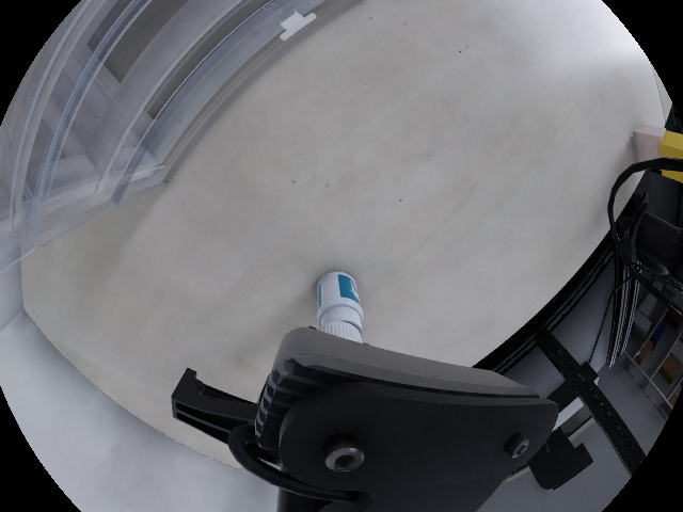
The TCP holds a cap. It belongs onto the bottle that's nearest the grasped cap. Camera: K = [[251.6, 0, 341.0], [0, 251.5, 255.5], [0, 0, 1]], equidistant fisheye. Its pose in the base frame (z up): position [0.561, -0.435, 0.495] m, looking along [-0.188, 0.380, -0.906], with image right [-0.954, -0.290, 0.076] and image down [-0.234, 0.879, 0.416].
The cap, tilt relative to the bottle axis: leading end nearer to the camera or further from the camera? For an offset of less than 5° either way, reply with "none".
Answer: none

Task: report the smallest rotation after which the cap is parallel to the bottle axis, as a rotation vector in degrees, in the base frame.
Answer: [-2, -1, 0]

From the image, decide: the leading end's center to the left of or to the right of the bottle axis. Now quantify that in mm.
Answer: left, 4.3 mm

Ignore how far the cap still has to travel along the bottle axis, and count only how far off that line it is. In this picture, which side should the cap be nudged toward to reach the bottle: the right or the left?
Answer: It should be nudged toward the right.

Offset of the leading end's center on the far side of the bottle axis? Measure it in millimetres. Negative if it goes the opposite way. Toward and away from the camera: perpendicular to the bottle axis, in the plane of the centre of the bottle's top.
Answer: 2.0

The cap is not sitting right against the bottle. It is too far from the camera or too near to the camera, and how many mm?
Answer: Too far from the camera, by 2.0 mm.

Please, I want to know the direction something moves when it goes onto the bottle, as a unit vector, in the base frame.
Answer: [0.00, 0.00, -1.00]
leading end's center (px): x=336, y=339
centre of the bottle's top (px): x=342, y=336
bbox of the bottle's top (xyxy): [321, 320, 363, 350]
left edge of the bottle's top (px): x=321, y=338
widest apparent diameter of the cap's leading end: 48 px
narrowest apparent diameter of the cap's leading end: 36 px
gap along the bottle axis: 1.4 mm
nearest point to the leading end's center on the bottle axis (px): x=342, y=337
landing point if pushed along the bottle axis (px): x=336, y=338
